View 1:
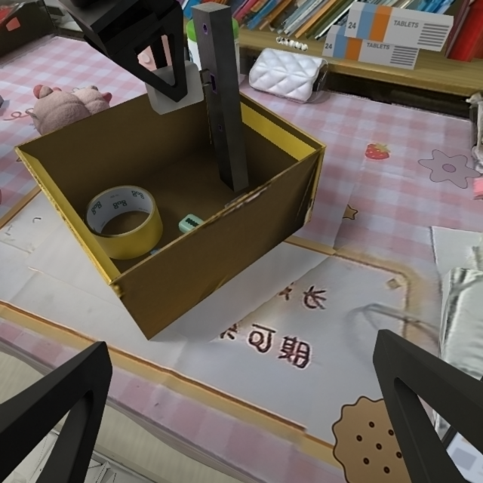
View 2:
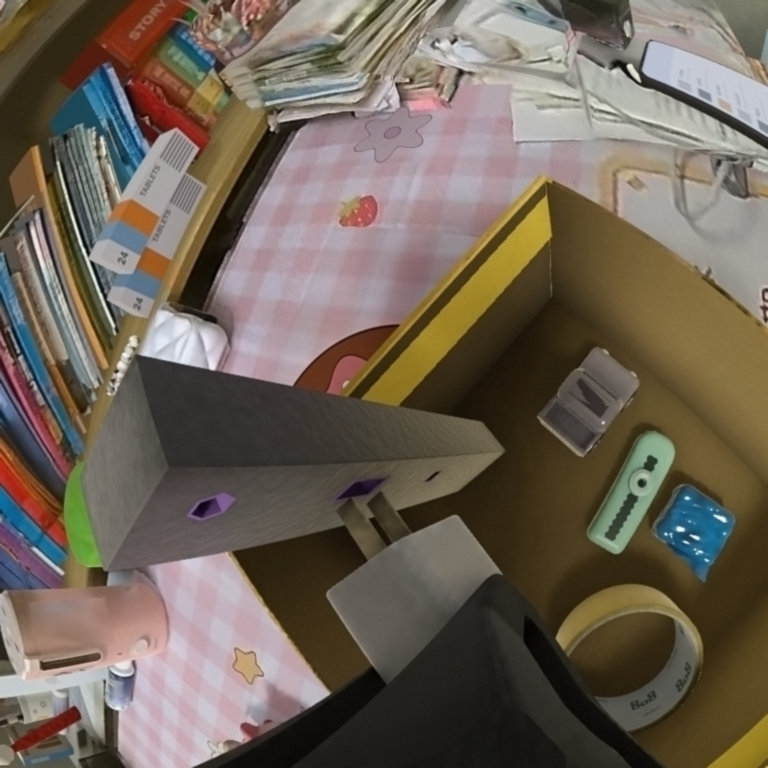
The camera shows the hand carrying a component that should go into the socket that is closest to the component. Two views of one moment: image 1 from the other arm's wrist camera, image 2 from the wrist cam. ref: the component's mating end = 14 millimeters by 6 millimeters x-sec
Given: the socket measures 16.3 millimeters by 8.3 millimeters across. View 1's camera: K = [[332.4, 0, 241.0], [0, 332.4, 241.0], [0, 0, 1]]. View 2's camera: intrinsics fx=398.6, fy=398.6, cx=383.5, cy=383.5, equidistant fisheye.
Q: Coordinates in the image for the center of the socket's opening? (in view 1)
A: [213, 83]
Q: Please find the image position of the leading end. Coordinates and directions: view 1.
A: [209, 76]
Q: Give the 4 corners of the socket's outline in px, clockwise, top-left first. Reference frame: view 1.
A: [210, 74], [214, 76], [216, 92], [212, 90]
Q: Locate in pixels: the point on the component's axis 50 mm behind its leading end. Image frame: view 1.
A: [164, 90]
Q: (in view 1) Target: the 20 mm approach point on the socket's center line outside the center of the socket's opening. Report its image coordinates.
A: [196, 89]
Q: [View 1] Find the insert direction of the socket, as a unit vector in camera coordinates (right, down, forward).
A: [0.84, -0.44, 0.31]
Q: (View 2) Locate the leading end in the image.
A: [359, 500]
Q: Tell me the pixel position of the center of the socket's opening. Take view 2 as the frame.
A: [361, 488]
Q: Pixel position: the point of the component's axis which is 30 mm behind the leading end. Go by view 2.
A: [428, 599]
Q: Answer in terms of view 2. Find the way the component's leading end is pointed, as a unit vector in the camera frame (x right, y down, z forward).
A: [-0.55, -0.71, 0.44]
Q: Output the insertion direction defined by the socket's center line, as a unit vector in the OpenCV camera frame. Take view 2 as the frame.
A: [-0.55, -0.72, 0.43]
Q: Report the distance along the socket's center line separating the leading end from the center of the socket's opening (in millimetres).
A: 5.0 mm
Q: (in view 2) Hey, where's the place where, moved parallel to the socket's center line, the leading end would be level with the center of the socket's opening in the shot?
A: [349, 484]
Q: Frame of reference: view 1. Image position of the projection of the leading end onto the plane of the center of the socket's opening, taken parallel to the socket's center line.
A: [213, 74]
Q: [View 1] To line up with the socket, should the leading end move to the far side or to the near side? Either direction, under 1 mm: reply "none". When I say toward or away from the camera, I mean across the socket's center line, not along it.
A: far side
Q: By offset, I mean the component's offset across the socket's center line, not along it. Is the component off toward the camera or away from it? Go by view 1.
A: toward
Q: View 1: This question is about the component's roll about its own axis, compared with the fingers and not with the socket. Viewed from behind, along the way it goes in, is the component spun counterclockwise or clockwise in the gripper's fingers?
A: counterclockwise
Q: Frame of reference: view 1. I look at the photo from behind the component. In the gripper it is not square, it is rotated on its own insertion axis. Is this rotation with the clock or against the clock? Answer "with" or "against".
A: against
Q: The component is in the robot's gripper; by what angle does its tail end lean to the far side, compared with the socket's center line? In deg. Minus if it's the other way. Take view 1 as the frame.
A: -1
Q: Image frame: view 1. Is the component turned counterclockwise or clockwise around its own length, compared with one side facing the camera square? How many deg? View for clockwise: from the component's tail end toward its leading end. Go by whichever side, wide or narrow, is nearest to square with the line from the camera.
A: Can't tell exactly from this view: somewhere between 25° clockwise and 6° counterclockwise. A closer look or another angle would help.
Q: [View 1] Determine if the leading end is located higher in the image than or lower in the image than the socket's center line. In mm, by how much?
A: higher, 7.9 mm
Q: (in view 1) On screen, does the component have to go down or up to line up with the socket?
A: Down
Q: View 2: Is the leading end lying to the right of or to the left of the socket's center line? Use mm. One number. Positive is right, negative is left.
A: -2.1
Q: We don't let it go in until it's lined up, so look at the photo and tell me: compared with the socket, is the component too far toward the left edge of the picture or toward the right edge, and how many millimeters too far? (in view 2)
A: Toward the left edge, 2.1 mm
